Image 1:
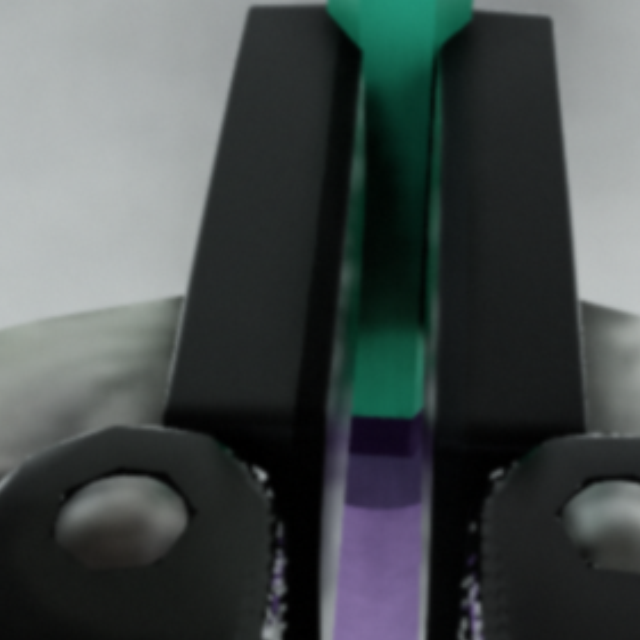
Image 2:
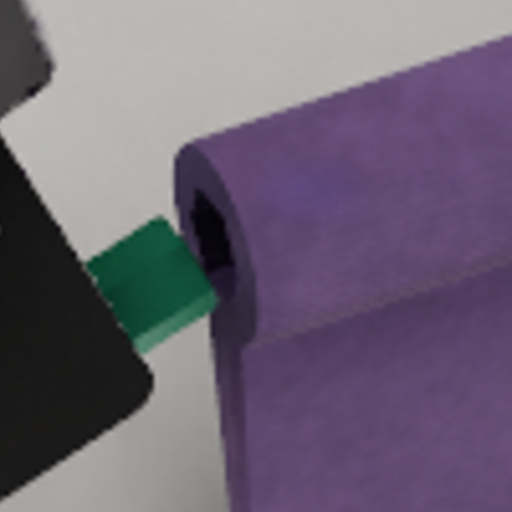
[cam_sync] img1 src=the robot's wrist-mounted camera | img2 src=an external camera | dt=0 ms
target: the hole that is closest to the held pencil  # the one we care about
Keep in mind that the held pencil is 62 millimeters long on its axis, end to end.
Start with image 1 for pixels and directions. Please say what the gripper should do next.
Swing the held pencil's tail end 18° toward the camera, pivoting on its leading end. Shift the held pencil 0.5 mm toward the camera. Then slide it straight in.
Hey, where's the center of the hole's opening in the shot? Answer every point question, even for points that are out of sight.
[381, 401]
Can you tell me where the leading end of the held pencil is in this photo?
[384, 382]
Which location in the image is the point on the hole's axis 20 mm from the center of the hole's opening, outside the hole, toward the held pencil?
[393, 242]
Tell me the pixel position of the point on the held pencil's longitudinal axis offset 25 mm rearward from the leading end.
[397, 72]
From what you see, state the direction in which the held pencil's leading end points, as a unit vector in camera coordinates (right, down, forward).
[-0.07, 0.82, 0.57]
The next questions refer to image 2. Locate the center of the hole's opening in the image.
[214, 246]
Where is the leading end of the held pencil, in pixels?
[191, 259]
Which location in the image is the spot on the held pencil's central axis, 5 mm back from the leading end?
[133, 296]
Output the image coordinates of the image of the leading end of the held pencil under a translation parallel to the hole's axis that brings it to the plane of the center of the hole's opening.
[214, 251]
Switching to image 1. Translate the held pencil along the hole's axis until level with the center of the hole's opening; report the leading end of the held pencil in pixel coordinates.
[383, 394]
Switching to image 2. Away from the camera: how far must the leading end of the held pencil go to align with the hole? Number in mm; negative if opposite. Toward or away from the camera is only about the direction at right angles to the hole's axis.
-0.4
